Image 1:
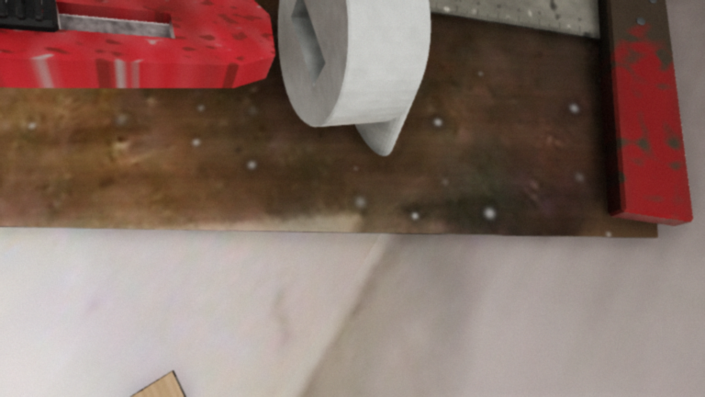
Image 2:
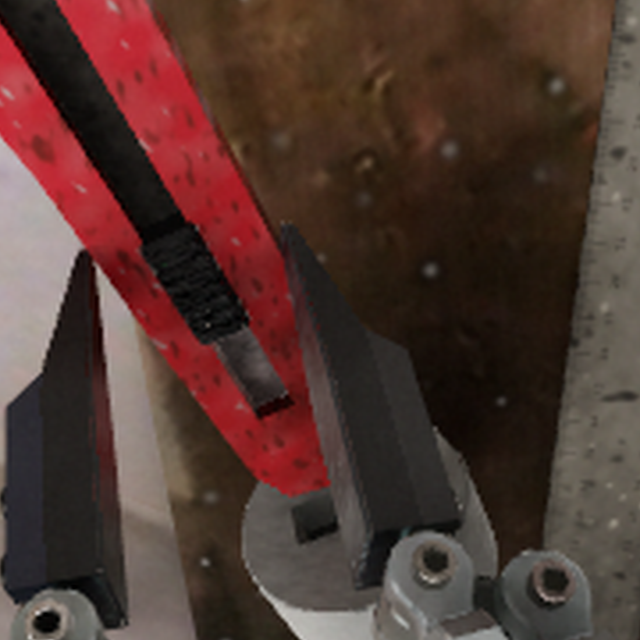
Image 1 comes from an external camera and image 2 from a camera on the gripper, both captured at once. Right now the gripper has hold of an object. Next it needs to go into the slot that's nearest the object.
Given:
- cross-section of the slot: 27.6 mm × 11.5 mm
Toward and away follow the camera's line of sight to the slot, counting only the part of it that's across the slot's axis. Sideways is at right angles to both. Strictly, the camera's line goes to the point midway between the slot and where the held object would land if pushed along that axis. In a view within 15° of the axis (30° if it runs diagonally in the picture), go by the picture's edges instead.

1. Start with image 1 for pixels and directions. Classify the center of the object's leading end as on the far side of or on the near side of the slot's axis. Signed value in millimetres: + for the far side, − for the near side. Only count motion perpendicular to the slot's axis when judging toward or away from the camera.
2

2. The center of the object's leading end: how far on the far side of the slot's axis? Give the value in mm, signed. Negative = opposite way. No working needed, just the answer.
2

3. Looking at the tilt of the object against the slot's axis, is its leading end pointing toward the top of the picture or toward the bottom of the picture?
Down

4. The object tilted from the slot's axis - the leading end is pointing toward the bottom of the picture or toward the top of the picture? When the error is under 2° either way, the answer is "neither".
Down

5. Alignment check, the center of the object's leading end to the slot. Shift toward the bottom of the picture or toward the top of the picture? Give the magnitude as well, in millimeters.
1 mm up

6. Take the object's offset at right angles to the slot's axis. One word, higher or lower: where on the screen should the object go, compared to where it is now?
higher

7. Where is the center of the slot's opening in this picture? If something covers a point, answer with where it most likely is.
(307, 38)

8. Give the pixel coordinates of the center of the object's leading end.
(269, 40)

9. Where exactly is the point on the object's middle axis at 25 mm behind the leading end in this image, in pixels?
(181, 32)

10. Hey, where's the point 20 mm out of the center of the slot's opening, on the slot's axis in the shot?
(243, 36)

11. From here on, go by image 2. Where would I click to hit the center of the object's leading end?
(331, 468)

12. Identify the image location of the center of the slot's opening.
(348, 505)

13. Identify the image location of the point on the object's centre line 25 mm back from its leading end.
(290, 398)

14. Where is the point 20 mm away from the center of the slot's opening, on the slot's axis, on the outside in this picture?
(316, 452)

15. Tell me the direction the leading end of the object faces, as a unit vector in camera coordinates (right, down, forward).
[0.39, 0.64, 0.67]

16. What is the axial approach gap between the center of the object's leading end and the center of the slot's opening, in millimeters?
12

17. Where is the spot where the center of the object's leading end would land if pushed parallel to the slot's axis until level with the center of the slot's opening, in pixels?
(349, 498)

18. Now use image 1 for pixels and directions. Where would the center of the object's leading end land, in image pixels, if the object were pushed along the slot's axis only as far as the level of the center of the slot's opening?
(304, 41)
